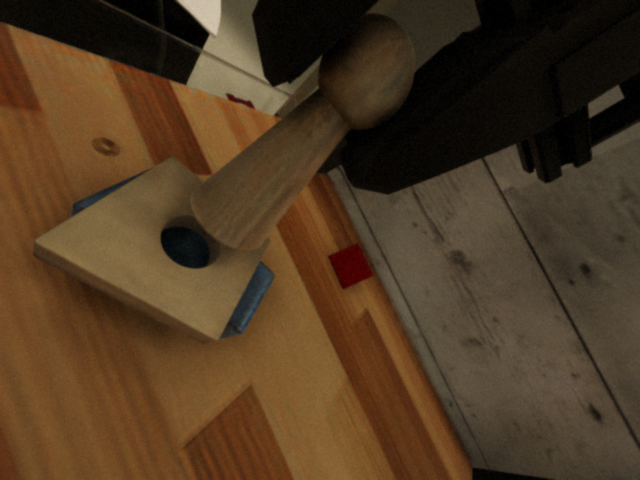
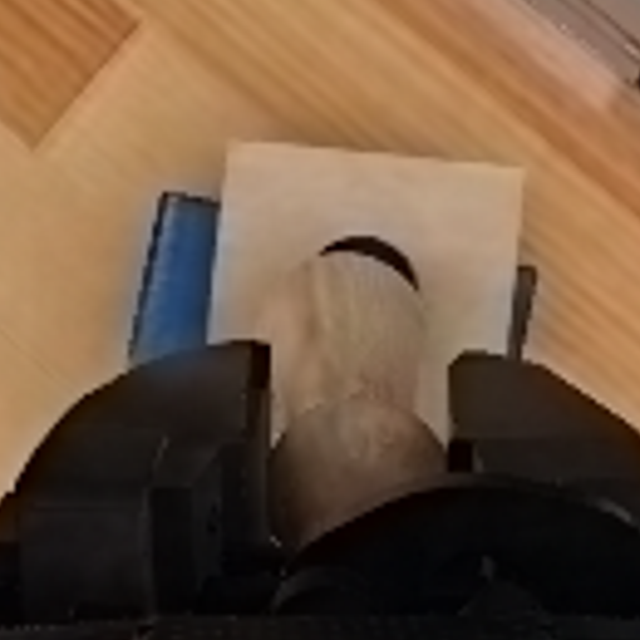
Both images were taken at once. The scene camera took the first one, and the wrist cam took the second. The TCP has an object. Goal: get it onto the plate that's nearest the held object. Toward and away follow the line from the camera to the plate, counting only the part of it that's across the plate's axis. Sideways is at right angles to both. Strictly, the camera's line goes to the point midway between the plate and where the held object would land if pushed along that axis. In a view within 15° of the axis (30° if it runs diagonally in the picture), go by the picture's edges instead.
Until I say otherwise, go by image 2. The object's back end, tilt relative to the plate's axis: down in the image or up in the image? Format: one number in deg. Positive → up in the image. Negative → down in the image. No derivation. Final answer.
-15
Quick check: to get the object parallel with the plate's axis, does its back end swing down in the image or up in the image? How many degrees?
up, 15°
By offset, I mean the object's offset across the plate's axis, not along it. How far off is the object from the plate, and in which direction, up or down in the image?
5 mm down
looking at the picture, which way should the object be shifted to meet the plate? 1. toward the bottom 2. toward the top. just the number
2
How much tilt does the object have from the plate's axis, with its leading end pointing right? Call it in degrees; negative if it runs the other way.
-1
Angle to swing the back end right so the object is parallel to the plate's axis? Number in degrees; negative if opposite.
-1
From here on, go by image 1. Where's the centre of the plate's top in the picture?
(193, 240)
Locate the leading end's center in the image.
(229, 218)
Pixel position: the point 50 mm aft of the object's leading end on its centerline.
(363, 78)
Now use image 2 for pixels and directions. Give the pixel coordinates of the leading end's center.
(341, 333)
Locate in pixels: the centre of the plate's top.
(363, 295)
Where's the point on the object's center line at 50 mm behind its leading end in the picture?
(358, 490)
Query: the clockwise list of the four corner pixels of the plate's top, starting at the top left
(227, 134), (527, 167), (498, 452), (196, 423)
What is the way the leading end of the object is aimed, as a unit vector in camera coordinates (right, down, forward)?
[-0.07, -0.16, 0.99]
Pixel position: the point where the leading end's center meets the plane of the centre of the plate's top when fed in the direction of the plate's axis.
(339, 327)
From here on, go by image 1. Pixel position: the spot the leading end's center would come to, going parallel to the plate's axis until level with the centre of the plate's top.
(210, 235)
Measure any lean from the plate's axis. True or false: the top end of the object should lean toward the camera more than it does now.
True
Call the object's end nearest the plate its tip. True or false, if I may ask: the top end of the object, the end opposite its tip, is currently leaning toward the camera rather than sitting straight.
False
